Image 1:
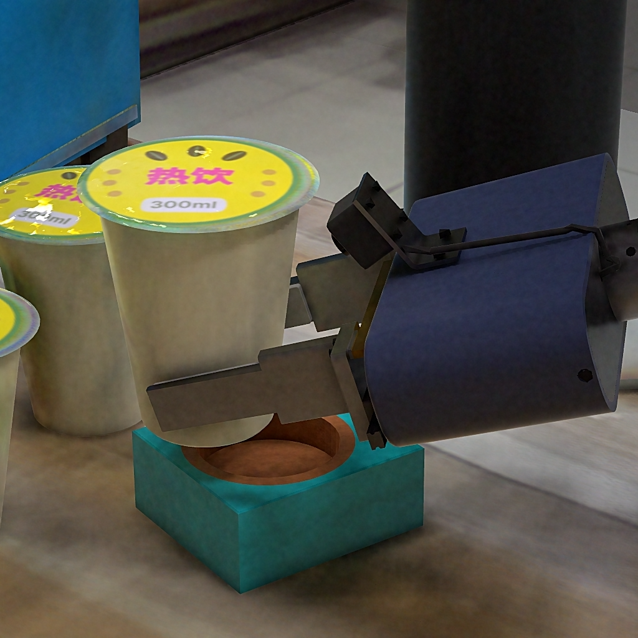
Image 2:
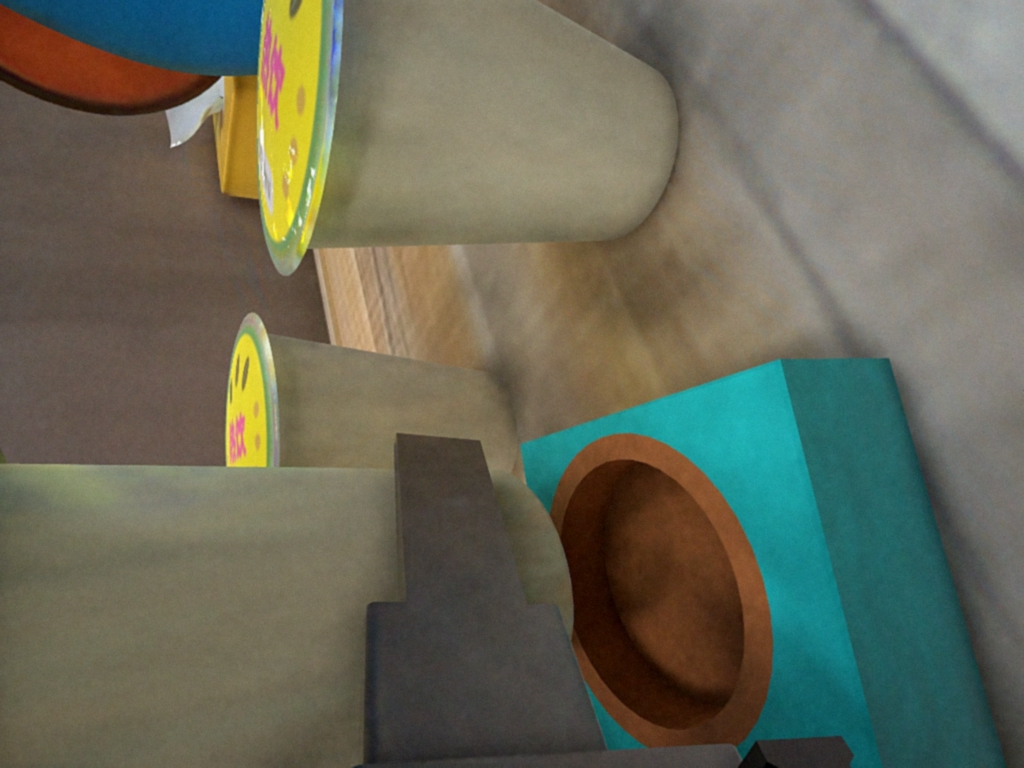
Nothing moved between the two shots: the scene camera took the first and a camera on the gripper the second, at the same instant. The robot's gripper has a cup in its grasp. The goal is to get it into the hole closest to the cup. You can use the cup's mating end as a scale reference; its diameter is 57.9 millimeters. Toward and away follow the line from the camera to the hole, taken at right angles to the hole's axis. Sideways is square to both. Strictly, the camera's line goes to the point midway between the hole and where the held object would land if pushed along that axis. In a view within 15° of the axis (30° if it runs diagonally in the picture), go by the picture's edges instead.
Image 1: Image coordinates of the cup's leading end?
(207, 415)

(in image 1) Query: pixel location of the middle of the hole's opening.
(268, 441)

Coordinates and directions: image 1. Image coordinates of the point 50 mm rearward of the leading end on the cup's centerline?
(203, 306)

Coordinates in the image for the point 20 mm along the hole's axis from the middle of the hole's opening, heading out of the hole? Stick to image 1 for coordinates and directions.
(267, 398)

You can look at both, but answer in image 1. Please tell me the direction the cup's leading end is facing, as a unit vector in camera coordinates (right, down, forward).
[0.01, 0.89, 0.46]

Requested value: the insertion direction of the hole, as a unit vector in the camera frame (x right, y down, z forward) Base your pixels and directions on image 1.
[0.01, 0.90, 0.44]

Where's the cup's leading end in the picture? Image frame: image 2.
(514, 575)

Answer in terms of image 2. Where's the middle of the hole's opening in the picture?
(635, 588)

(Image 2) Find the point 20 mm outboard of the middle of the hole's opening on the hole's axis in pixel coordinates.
(567, 606)

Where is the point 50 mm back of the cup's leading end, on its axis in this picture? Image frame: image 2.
(314, 623)

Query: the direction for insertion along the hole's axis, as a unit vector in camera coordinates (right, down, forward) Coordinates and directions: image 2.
[0.85, -0.03, 0.52]

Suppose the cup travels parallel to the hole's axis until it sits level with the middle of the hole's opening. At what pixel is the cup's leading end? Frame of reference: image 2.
(568, 563)

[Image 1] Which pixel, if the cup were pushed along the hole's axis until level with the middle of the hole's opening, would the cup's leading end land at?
(209, 452)

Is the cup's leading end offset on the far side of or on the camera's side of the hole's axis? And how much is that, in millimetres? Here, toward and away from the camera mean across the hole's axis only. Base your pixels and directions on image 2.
Far side, 24 mm

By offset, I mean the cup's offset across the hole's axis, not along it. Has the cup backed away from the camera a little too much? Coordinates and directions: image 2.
Yes

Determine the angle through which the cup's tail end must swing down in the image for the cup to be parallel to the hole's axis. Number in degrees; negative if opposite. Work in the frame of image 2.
-1

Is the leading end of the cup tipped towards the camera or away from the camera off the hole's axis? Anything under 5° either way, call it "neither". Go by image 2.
neither
